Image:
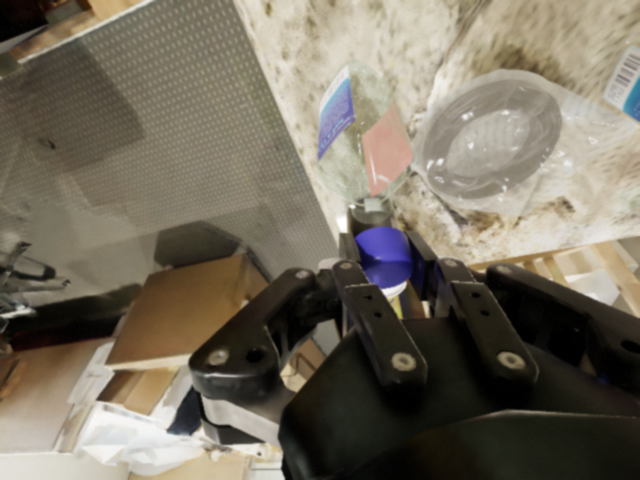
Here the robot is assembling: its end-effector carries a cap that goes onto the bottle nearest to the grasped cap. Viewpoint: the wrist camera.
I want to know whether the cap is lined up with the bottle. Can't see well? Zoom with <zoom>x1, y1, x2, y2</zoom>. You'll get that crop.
<zoom>250, 160, 420, 330</zoom>
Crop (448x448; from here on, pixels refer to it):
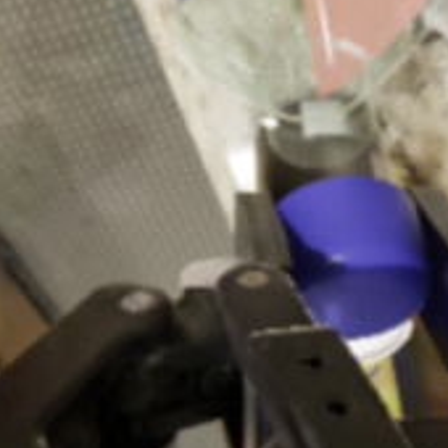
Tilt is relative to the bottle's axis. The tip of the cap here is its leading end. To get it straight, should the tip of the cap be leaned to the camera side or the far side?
Lean it 3.5° to the far side.
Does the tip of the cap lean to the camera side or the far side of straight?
It leans to the camera side, by 3.5°.
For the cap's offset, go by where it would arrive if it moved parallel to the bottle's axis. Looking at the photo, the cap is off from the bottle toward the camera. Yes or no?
Yes
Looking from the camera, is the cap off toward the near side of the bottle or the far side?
Near side
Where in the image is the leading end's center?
[339, 225]
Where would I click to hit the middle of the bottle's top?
[322, 130]
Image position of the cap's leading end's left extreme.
[264, 237]
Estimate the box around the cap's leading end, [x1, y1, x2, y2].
[263, 174, 415, 270]
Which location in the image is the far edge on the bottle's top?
[328, 168]
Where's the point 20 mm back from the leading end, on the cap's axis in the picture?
[354, 307]
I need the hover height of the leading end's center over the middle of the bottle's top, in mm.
32.3 mm
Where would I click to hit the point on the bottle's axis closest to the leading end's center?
[337, 232]
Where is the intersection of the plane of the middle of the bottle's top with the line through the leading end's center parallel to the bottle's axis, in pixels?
[323, 123]
